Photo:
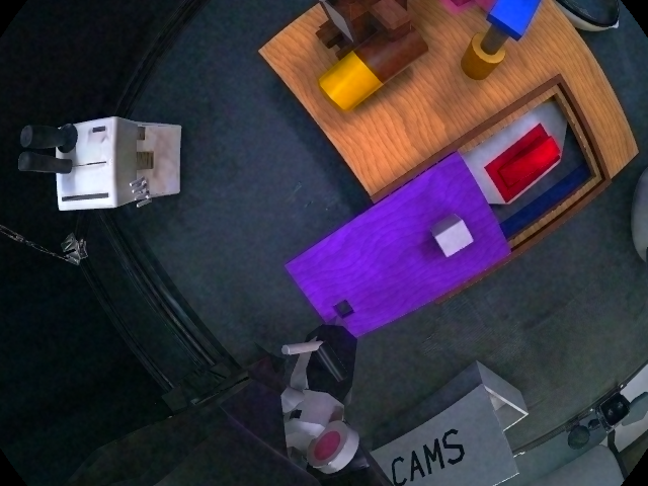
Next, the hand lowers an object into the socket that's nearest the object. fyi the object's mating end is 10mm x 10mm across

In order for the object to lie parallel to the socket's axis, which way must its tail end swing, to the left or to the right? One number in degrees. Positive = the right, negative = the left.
-6

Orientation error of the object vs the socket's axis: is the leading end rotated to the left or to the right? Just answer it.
left

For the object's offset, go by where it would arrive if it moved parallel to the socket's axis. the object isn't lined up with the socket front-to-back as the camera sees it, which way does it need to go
back, away from the camera

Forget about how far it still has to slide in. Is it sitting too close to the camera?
Yes

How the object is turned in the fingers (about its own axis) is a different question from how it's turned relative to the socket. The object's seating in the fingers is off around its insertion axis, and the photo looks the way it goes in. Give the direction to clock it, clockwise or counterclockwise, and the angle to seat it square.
clockwise, 9°

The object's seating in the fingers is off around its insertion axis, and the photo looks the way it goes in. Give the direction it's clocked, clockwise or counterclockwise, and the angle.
counterclockwise, 9°

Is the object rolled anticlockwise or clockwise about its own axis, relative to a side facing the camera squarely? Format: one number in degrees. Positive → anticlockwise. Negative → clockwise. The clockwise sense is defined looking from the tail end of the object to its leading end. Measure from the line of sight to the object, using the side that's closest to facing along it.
-35

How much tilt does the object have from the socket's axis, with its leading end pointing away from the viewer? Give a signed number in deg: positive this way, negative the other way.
2

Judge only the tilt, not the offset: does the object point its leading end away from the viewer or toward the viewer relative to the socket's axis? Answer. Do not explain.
away

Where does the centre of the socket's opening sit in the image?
(343, 309)

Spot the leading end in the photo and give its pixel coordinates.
(337, 321)

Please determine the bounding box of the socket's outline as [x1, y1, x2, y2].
[331, 299, 354, 319]

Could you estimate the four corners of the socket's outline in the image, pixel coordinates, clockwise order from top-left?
(331, 306), (345, 299), (354, 312), (341, 319)

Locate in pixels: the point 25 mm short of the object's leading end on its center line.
(331, 346)

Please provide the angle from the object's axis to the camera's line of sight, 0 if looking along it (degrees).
33

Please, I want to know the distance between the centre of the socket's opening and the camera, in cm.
18.6 cm

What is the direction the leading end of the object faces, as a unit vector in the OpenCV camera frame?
[0.17, -0.26, 0.95]

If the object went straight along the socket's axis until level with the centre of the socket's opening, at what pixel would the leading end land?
(346, 301)
